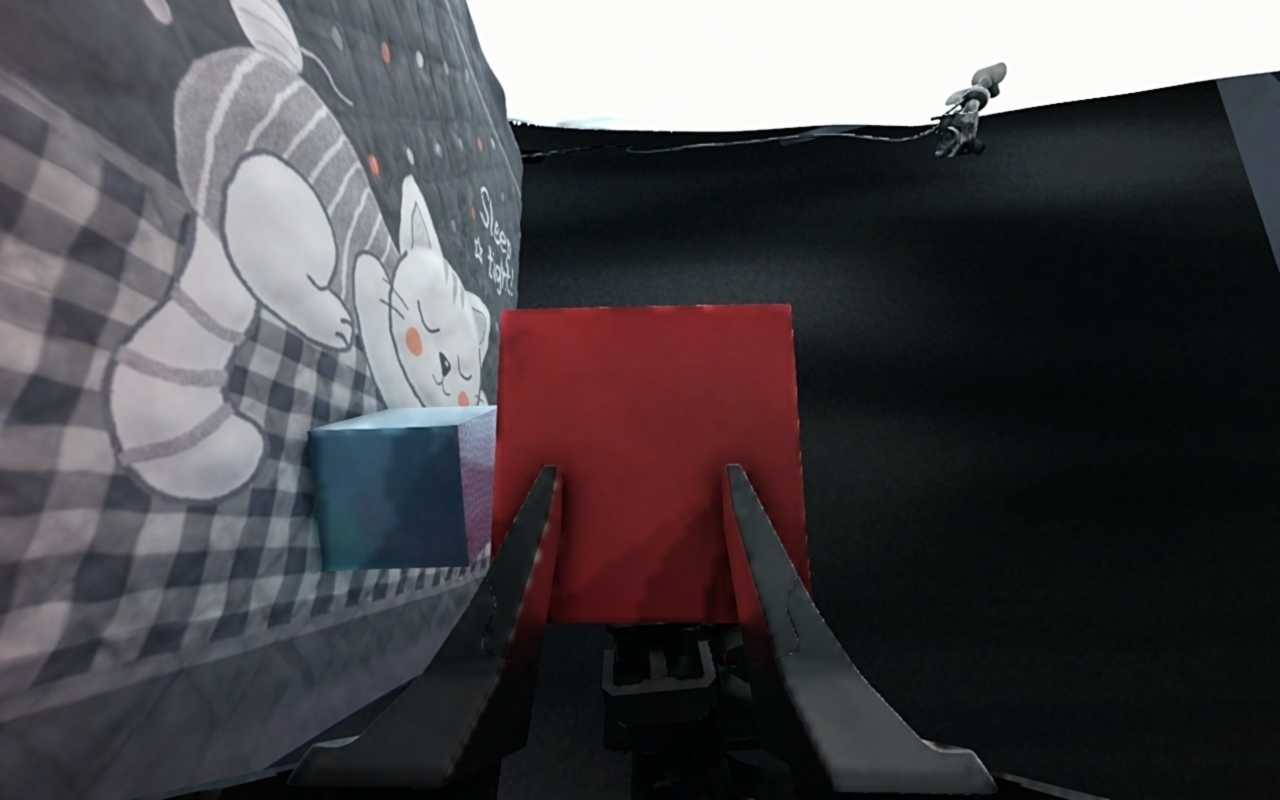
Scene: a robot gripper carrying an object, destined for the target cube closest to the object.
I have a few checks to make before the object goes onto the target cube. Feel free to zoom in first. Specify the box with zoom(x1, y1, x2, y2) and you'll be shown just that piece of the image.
zoom(160, 190, 770, 800)
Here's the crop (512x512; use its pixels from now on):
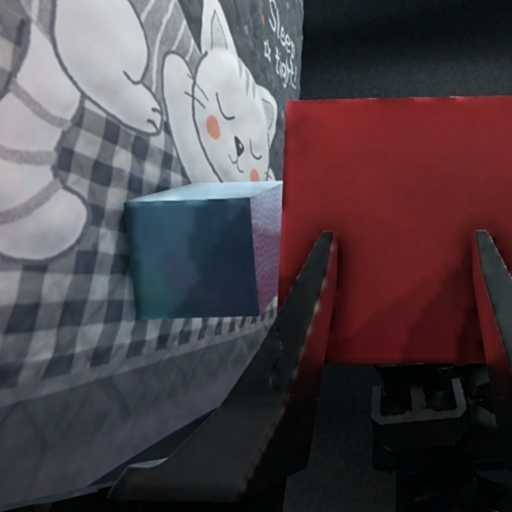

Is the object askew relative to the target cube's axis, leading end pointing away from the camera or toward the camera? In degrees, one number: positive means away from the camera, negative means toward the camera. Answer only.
0

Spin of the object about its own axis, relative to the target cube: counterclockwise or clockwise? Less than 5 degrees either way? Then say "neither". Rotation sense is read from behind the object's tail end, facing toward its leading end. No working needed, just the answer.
Clockwise

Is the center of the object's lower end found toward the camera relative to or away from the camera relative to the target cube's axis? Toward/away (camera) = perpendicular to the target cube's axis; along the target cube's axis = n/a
Toward

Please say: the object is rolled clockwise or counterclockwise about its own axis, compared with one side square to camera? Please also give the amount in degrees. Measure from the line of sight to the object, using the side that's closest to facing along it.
Clockwise, 3 degrees
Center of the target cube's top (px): (275, 240)
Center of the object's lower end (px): (312, 229)
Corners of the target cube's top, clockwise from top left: (250, 196), (288, 180), (294, 272), (259, 317)
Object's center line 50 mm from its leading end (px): (410, 228)
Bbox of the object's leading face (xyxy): [272, 100, 334, 365]
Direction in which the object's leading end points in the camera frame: [-1.00, 0.01, 0.02]
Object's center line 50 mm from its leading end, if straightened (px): (410, 227)
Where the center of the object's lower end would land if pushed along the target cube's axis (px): (265, 230)
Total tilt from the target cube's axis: 1 degree
